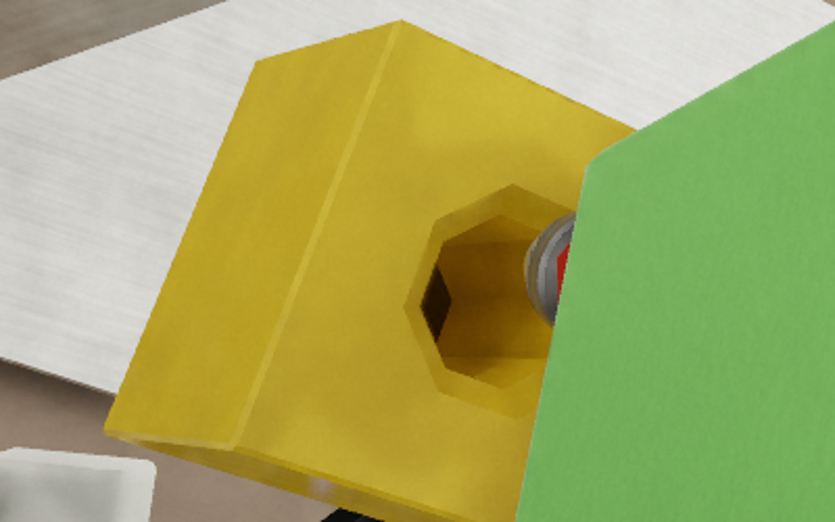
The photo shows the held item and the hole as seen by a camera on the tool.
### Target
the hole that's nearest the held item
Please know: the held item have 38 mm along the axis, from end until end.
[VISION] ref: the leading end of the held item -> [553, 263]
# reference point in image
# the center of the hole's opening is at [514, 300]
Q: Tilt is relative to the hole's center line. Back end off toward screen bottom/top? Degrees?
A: Toward screen bottom, 8°
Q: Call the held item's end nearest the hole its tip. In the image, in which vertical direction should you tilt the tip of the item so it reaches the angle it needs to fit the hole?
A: Down
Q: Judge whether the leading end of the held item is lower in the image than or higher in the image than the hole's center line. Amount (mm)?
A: higher, 1.9 mm
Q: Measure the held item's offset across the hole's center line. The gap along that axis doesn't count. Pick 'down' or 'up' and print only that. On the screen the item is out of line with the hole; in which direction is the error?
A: up
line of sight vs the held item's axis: 26°
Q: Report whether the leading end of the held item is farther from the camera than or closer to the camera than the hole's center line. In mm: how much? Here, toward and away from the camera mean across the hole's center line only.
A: farther, 2.0 mm
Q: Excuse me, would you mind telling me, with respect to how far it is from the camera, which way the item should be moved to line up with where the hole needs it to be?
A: Nearer the camera
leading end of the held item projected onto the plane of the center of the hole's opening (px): [546, 264]
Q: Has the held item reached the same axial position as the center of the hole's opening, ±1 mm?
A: yes
